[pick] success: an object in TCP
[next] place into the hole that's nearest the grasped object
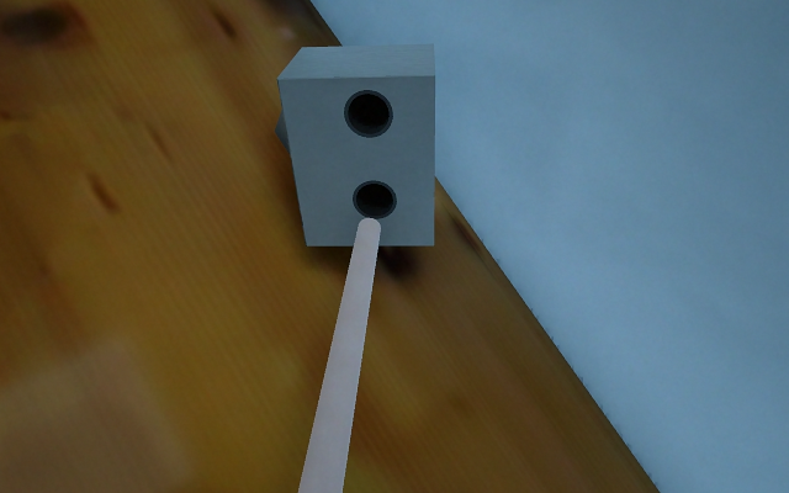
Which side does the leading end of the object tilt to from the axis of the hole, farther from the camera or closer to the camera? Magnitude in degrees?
4° farther
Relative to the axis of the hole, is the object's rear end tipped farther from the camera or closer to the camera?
Closer
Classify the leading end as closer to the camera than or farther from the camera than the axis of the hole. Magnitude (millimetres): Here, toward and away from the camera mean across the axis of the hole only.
2.1 mm closer
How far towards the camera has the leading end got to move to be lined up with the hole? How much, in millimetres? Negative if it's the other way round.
-2.1
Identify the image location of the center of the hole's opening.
[374, 200]
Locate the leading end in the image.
[369, 227]
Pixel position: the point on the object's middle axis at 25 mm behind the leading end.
[361, 271]
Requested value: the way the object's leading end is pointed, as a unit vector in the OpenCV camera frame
[0.05, -0.53, 0.85]
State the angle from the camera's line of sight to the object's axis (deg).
30
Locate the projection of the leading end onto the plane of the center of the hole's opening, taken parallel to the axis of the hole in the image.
[375, 195]
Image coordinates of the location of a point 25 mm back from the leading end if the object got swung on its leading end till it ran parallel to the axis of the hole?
[361, 276]
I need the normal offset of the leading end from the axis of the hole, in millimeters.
2.1
